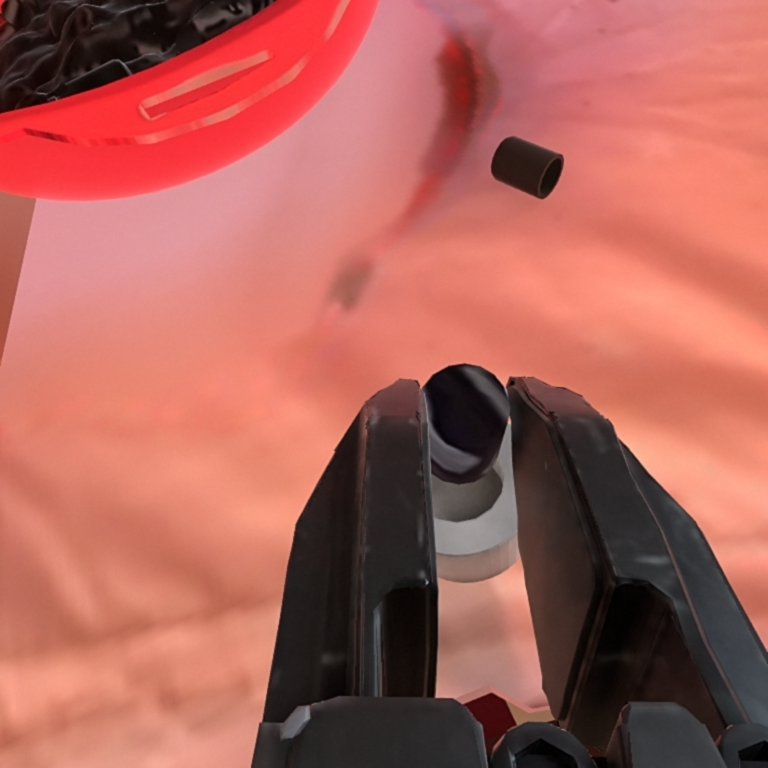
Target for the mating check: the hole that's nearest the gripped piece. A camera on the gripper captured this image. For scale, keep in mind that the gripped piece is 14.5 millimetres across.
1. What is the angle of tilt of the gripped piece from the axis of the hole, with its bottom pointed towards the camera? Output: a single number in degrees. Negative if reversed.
-1
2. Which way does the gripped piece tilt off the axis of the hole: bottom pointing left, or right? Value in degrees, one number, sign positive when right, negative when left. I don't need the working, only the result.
-7
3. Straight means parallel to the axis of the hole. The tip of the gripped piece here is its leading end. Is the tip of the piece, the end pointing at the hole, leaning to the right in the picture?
No
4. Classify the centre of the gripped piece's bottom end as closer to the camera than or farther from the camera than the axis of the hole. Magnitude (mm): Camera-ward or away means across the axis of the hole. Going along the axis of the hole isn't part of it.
3.3 mm closer
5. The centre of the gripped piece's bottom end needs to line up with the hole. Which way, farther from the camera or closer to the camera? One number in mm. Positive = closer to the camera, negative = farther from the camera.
-3.3
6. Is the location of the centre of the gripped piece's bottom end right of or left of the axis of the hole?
Right
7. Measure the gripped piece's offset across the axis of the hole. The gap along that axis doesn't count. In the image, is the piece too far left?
No
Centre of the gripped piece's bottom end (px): [458, 446]
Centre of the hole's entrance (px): [456, 475]
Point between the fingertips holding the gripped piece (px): [460, 386]
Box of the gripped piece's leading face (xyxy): [419, 411, 498, 483]
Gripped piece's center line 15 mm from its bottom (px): [463, 409]
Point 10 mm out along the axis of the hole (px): [452, 458]
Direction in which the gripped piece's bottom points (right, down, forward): [0.05, 0.49, 0.87]
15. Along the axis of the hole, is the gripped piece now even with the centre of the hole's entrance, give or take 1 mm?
No
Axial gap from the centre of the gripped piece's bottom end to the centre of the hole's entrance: 22.5 mm
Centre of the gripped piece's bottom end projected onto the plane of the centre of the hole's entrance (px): [465, 489]
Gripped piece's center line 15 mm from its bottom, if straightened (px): [451, 409]
